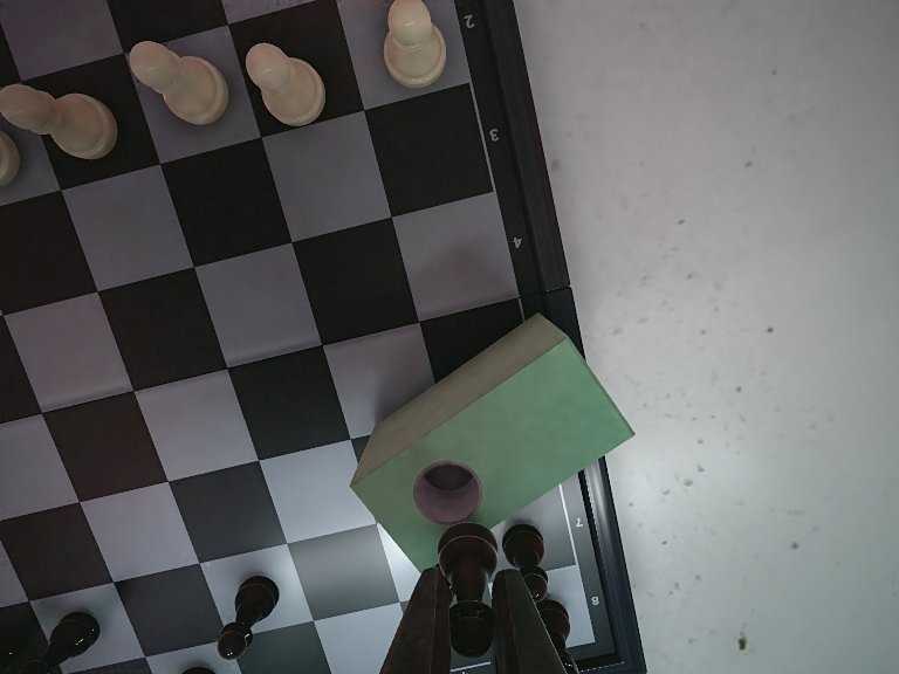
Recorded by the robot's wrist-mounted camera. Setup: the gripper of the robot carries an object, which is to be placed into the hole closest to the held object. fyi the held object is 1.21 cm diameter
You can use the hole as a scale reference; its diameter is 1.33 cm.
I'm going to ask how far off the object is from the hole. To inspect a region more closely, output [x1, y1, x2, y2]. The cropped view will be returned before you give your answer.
[350, 400, 620, 670]
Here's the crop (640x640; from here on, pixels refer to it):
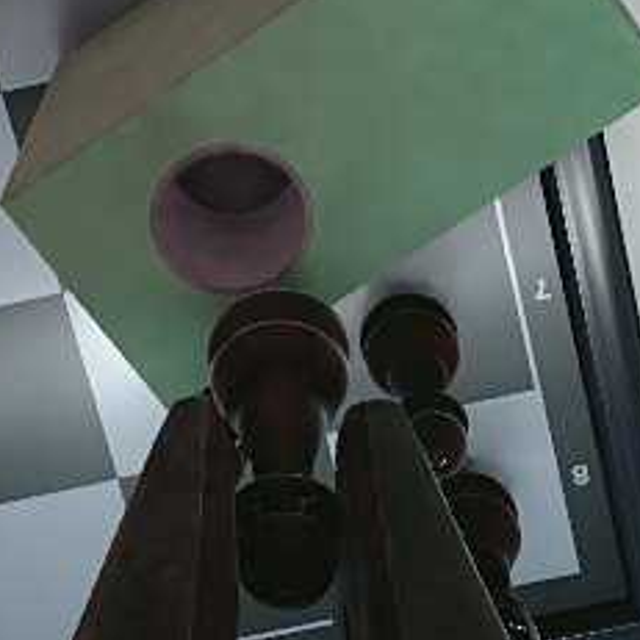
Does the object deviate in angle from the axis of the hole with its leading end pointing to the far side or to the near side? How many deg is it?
Near side, 12°
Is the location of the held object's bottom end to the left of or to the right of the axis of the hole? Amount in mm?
Right, 3.8 mm
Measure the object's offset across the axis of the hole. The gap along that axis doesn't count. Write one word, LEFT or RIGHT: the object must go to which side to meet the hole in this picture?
LEFT
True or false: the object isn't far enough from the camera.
False
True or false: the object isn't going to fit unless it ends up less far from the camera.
True
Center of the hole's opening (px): (231, 220)
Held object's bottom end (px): (278, 340)
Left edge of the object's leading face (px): (207, 341)
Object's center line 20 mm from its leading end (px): (286, 559)
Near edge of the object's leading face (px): (277, 285)
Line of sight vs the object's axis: 45°
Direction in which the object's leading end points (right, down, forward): [0.00, -0.39, 0.92]
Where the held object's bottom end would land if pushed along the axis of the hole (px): (276, 304)
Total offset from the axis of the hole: 9.2 mm
